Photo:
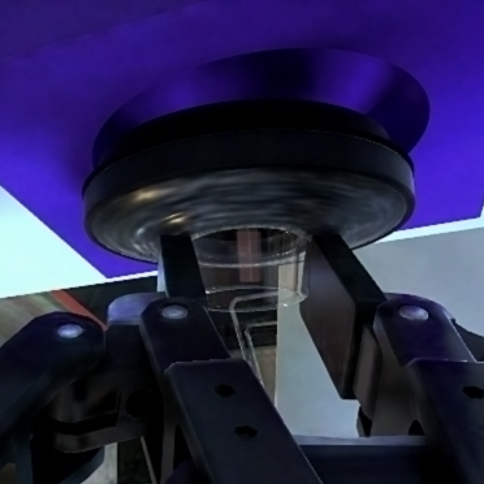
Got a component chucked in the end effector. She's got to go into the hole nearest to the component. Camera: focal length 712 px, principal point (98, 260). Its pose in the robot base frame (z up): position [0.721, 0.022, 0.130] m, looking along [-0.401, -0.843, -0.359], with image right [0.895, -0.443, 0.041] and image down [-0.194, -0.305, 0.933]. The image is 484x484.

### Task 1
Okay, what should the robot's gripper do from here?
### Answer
Swing the component's rear end 4° right and 4° toward the camera, pivoting on its leading end. Shift the component 4.1 mm right and 3.6 mm away from the camera. Then slide it straight in.
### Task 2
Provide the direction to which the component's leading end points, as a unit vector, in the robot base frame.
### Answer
[0.08, 0.06, -1.00]
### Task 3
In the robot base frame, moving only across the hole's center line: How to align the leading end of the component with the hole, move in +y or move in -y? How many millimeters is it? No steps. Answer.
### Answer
4.4 mm -y
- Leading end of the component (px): (239, 167)
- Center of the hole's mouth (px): (254, 151)
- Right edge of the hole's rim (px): (427, 124)
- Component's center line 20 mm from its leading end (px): (244, 245)
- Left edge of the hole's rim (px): (97, 176)
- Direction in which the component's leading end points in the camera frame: [0.00, -0.96, 0.27]
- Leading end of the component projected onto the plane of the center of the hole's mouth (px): (236, 147)
